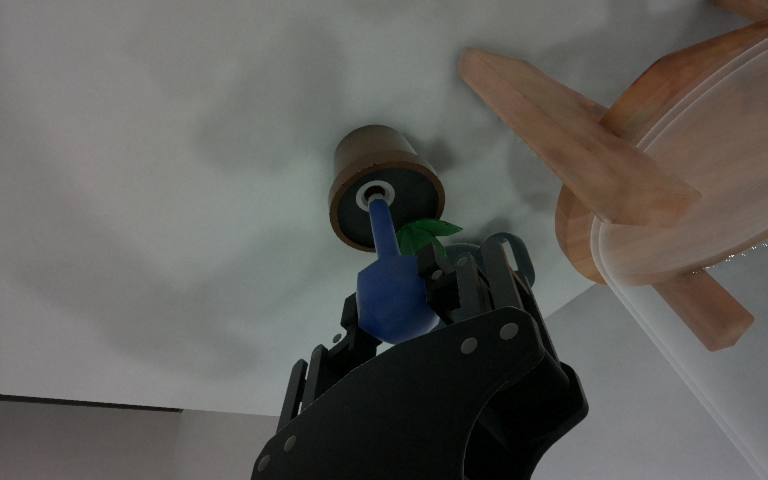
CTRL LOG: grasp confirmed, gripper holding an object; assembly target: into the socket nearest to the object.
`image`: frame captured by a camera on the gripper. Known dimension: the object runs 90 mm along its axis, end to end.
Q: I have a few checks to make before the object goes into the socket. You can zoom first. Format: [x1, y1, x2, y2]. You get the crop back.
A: [330, 180, 430, 280]
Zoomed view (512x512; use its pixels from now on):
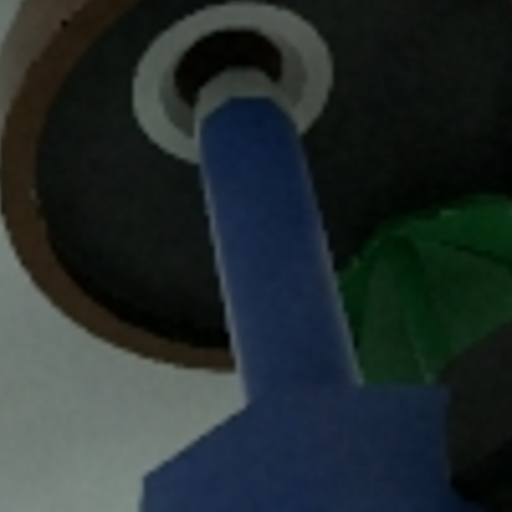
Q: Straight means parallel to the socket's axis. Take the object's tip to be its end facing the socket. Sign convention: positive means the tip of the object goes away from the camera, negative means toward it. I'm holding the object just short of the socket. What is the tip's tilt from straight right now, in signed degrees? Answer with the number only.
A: 7
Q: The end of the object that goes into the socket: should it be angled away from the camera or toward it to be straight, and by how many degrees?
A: Toward the camera, 7°
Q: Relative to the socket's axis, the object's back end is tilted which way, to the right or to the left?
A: left
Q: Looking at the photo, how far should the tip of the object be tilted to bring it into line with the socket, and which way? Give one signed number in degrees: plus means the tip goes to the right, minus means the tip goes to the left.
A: -2°
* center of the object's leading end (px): (238, 102)
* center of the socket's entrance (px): (233, 86)
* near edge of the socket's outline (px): (217, 32)
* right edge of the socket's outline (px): (299, 66)
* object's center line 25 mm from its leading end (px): (268, 238)
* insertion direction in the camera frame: [-0.19, -0.69, 0.70]
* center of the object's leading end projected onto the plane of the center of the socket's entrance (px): (233, 84)
